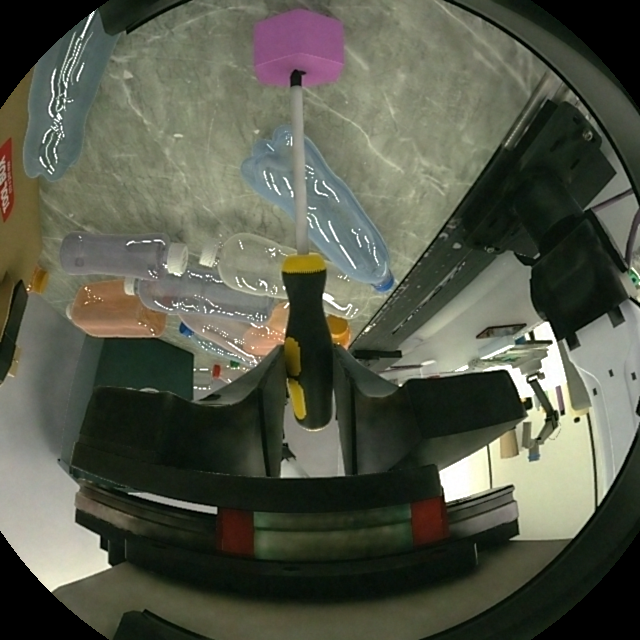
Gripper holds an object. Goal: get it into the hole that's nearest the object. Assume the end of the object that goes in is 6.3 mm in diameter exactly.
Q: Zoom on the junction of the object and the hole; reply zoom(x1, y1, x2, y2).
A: zoom(250, 40, 350, 140)
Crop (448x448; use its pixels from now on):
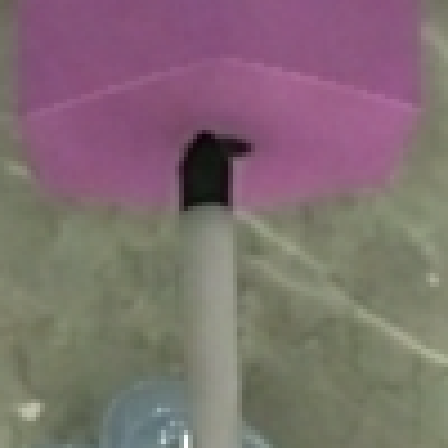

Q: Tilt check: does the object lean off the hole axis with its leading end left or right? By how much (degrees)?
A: 0.5° left

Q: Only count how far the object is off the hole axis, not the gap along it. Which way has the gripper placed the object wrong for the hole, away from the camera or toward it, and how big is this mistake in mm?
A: Toward the camera, 6 mm.

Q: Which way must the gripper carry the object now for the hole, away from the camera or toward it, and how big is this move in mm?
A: Away from the camera, 6 mm.

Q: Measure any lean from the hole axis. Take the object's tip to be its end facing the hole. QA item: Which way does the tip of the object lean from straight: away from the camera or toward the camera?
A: The tip leans 8.2° away from the camera.

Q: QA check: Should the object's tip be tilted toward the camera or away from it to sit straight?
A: The tip should be tilted 8.2° toward the camera.

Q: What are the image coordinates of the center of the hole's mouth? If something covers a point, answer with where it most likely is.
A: [218, 149]

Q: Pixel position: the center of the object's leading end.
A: [204, 134]

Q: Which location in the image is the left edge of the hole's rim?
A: [186, 150]

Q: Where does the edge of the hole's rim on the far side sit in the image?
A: [218, 160]

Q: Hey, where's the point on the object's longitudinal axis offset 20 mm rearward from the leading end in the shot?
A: [208, 275]

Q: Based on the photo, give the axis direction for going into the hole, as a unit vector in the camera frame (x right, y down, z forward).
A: [-0.02, -0.87, -0.50]

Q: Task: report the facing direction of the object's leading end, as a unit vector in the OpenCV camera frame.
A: [-0.04, -0.93, -0.37]

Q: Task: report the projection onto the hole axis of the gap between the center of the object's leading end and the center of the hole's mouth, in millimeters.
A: 1

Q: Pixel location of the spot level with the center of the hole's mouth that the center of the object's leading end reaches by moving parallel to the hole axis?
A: [204, 130]

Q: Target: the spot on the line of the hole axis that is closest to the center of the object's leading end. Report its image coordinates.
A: [218, 153]

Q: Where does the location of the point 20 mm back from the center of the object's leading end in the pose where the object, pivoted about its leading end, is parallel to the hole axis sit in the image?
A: [206, 284]
